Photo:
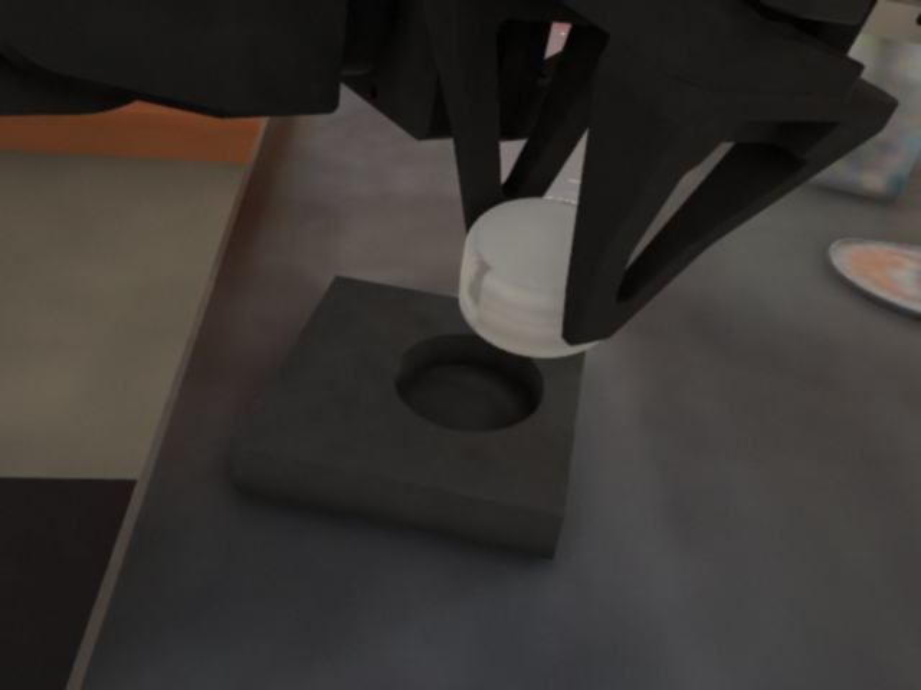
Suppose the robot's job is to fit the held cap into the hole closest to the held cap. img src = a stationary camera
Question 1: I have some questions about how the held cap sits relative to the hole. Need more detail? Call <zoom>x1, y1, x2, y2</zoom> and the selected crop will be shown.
<zoom>330, 70, 790, 530</zoom>
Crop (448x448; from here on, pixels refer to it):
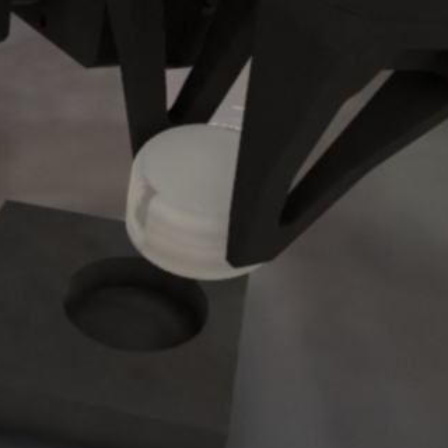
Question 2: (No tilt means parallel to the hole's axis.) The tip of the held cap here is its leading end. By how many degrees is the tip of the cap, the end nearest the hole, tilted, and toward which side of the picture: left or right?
2° to the right
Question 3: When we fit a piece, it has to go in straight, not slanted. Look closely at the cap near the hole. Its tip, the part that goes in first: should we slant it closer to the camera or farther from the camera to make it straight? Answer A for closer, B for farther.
A
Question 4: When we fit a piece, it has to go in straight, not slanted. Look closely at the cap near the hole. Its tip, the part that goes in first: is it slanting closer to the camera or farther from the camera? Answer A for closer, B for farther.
B
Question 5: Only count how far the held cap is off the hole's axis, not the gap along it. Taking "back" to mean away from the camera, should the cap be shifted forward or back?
forward
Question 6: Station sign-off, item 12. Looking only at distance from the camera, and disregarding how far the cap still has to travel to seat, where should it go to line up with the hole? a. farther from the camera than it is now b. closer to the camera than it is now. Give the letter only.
b
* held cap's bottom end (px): (202, 225)
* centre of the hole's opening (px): (135, 300)
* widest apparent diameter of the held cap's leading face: 154 px
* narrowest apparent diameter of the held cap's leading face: 106 px
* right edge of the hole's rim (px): (209, 311)
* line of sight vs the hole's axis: 51°
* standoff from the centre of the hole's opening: 27.8 mm
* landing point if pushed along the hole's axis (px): (188, 304)
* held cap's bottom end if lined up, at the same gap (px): (145, 221)
